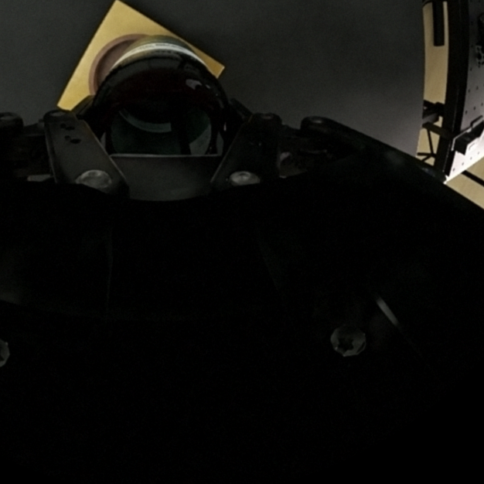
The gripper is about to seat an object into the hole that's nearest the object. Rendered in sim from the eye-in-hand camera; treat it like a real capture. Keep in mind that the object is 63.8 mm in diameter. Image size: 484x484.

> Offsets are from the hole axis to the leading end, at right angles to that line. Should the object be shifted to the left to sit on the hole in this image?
Yes
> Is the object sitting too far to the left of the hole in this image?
No
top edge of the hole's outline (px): [135, 39]
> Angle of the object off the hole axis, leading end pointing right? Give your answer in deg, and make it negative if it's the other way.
0
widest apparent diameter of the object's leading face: 82 px
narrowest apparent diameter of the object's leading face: 79 px
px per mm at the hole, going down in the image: 1.3
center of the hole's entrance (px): [136, 83]
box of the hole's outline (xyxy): [93, 39, 181, 125]
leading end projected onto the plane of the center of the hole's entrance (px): [159, 76]
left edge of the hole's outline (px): [93, 84]
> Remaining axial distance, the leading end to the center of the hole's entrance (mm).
Can't tell exactly from nearly end-on: about 0 to 18 mm. A look from the side would help.
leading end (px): [159, 77]
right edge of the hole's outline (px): [181, 83]
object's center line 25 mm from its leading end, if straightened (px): [159, 84]
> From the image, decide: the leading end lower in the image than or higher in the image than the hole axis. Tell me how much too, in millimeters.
5.2 mm higher
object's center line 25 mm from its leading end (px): [159, 87]
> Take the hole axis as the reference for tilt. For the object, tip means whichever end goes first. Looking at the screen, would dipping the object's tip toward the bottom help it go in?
Yes
